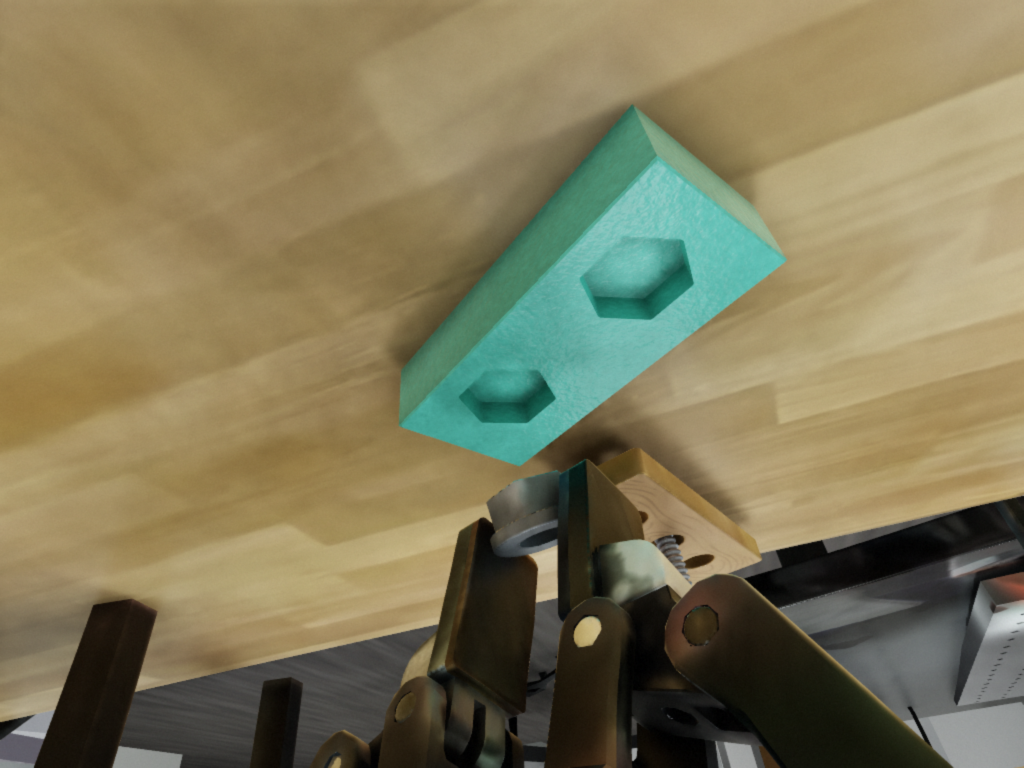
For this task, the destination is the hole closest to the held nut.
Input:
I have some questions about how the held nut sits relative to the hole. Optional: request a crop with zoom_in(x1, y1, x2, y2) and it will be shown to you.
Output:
zoom_in(360, 310, 600, 550)
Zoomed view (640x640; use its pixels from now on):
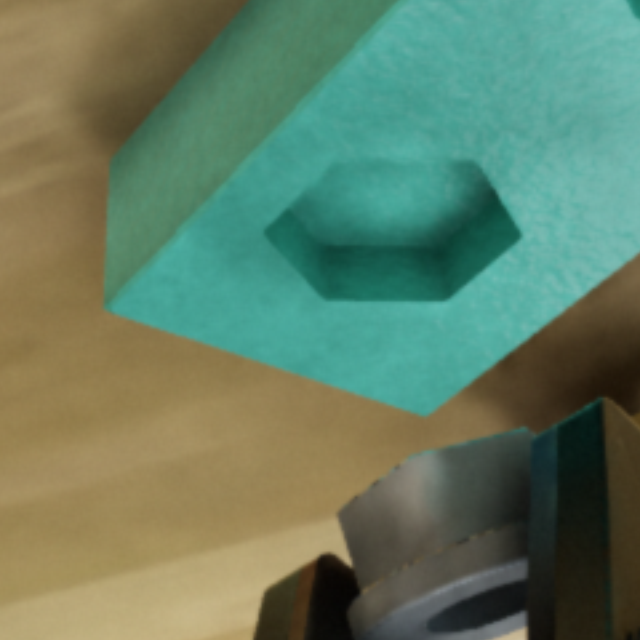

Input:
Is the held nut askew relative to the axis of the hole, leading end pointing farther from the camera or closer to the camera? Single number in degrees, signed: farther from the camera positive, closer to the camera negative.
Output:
-11

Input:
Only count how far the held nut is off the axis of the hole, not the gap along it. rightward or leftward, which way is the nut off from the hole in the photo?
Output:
rightward

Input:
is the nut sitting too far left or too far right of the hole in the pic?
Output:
too far right

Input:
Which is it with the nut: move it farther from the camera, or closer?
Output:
Move it closer to the camera, 5.7 mm.

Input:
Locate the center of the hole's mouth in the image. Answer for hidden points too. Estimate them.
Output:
(394, 234)

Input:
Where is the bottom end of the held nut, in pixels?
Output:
(449, 481)

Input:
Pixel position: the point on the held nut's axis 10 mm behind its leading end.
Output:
(486, 588)

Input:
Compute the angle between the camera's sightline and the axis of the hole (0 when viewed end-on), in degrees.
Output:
52 degrees

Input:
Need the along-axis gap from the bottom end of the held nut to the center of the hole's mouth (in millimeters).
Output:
23.9 mm

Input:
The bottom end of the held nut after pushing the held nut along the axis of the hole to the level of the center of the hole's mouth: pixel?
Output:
(424, 267)

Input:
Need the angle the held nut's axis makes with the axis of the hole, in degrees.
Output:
16 degrees

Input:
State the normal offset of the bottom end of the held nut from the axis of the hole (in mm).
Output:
6.2 mm
